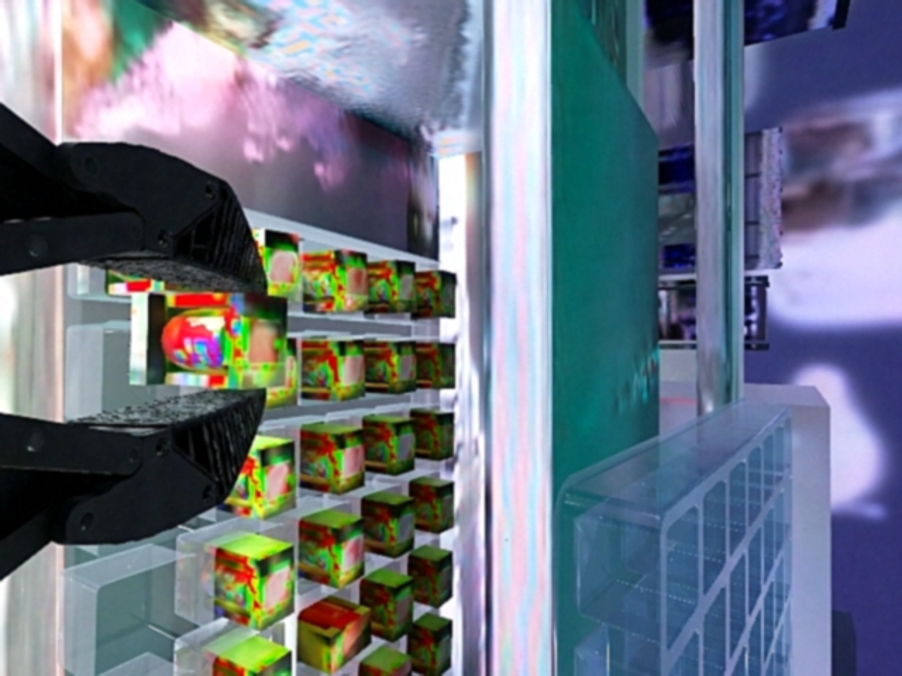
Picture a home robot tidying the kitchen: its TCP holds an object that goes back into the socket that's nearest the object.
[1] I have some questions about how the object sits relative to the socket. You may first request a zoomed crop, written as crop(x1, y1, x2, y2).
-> crop(70, 190, 390, 510)
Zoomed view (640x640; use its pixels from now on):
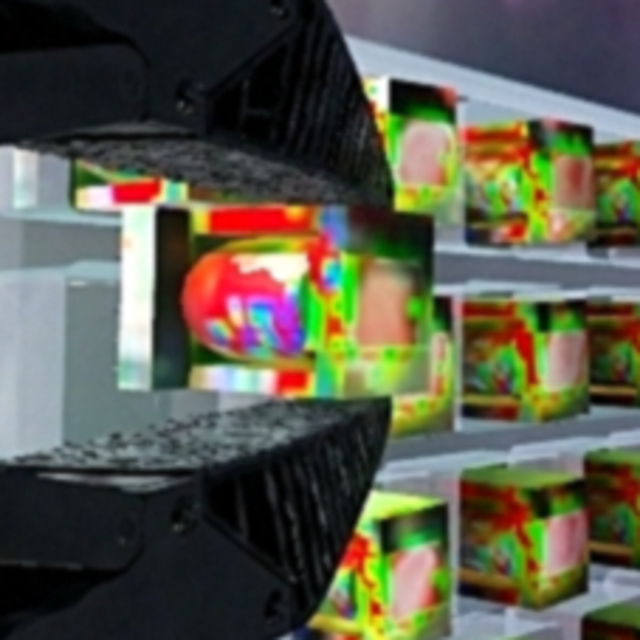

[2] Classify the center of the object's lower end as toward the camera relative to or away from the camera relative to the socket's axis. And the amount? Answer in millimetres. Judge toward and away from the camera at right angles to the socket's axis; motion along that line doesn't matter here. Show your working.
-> Leading end at [194, 299], socket at [172, 366]
Gap along the axis ≈ 10.2 mm
Pushed straight in, it lands at [164, 299]
Its miss has a component of 11.5 px toward the camera
Scale that way ≈ 4.95 px/mm
Offset = 11.5 / 4.95 = 2.3 mm
=> 2.3 mm toward

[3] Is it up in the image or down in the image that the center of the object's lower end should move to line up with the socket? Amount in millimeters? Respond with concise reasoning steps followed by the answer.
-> Leading end at [194, 299], socket at [172, 366]
Gap along the axis ≈ 10.2 mm
Pushed straight in, it lands at [164, 299]
Its miss has a component of 67.2 px up in the image
Scale that way ≈ 5.03 px/mm
Offset = 67.2 / 5.03 = 13.4 mm
=> 13.4 mm down

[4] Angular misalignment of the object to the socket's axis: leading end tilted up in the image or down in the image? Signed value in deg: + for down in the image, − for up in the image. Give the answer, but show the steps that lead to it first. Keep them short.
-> Leading end at [194, 299]
50 mm back along its center line: [382, 302]
If it were straight, that would be at [366, 298]
The difference has a component of 2.5 px down in the image
At about 5.85 px/mm, that's 2.5 / 5.85 = 0.4 mm
Its tail end leans asin(0.4 / 50) = 0° that way
=> 0

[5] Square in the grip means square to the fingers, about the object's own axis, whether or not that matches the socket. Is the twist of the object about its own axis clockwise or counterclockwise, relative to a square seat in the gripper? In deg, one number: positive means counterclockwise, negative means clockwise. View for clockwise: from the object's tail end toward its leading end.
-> -1

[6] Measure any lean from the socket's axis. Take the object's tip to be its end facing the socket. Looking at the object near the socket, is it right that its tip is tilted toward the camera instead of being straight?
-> Yes

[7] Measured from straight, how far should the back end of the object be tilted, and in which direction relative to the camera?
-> 4°, toward the camera

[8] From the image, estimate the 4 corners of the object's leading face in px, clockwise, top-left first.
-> [116, 226], [264, 237], [261, 363], [113, 369]

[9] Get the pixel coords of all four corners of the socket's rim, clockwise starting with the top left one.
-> [66, 260], [266, 270], [262, 457], [61, 480]

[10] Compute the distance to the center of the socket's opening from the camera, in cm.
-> 24.7 cm

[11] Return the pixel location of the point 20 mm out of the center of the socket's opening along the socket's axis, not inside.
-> [232, 370]

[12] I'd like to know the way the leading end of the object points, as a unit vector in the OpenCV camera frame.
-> [-0.89, -0.01, 0.46]

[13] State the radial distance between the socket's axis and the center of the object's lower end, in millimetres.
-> 13.6
